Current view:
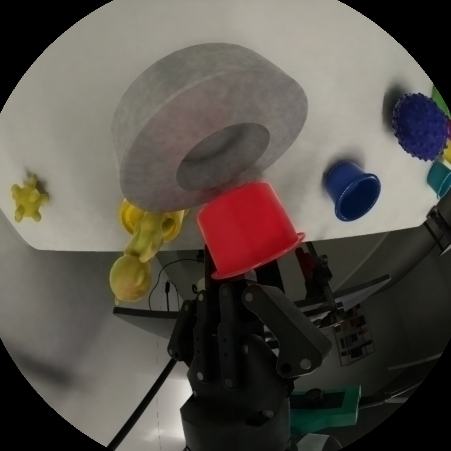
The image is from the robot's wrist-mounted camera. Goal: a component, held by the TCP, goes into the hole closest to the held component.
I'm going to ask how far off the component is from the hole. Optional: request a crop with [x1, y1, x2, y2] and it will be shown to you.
[100, 40, 320, 260]
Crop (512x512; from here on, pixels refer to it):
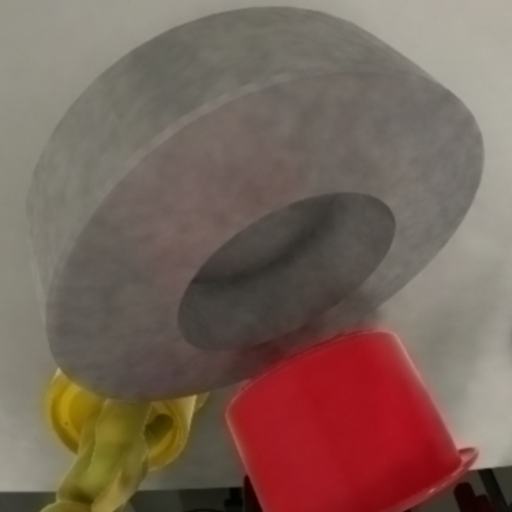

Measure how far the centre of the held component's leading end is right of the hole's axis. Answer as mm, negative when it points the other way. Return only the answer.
-8.4

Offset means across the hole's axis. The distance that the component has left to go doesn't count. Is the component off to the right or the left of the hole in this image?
The left

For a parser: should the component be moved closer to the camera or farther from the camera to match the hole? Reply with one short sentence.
It should be moved closer to the camera.

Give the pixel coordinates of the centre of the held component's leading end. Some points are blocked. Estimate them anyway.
(309,372)

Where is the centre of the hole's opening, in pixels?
(292,282)

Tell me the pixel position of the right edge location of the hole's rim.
(395,228)

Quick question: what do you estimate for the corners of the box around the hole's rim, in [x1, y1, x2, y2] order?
[177, 192, 395, 350]

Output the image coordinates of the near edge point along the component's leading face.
(293,352)

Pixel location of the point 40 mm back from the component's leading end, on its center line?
(366,494)

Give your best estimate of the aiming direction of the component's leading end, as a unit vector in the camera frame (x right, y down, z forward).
[-0.41, -0.90, 0.11]

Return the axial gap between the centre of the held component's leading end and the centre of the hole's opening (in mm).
15.5 mm

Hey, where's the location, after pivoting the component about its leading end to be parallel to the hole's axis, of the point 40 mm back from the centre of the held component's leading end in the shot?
(374,490)

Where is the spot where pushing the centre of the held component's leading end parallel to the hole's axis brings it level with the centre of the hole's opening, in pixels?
(286,331)

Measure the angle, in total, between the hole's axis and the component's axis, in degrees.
4°
